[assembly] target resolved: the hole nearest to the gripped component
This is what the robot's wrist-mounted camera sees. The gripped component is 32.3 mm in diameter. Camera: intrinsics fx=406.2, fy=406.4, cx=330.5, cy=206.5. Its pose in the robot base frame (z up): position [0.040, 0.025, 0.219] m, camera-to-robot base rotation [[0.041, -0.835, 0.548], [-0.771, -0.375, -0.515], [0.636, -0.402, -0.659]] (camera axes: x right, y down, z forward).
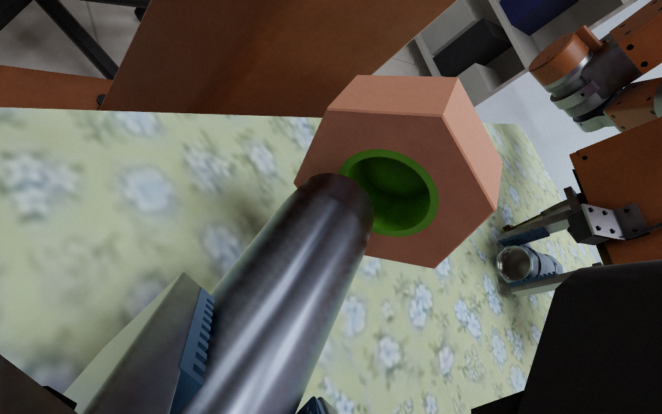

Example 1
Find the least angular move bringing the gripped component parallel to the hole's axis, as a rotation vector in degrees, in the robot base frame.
[-2, -4, 1]
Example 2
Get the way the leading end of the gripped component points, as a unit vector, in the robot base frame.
[0.89, -0.45, -0.08]
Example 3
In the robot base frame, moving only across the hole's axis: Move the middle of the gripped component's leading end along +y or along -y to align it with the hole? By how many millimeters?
-y, 12.4 mm
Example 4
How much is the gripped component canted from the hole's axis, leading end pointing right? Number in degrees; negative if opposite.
-0.6
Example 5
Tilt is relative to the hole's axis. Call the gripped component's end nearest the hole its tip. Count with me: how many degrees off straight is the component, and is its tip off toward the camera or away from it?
4.8 degrees, away from the camera.
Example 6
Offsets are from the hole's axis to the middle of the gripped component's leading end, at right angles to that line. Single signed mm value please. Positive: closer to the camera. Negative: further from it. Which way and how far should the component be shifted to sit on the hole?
-1.5
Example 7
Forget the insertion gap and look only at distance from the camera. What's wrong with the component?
Too close to the camera.
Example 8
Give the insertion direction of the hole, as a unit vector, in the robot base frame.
[0.90, -0.43, 0.00]
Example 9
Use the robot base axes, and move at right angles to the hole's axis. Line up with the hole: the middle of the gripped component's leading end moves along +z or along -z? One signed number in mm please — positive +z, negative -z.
4.4
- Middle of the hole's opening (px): [384, 196]
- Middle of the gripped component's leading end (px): [336, 206]
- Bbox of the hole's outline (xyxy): [343, 156, 430, 230]
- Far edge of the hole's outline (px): [368, 224]
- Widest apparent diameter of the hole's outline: 91 px
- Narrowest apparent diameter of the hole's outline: 70 px
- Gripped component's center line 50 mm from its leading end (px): [277, 304]
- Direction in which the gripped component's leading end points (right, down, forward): [0.34, -0.54, 0.77]
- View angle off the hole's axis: 39.1 deg
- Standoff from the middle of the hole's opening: 20.6 mm
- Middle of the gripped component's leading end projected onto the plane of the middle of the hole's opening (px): [355, 176]
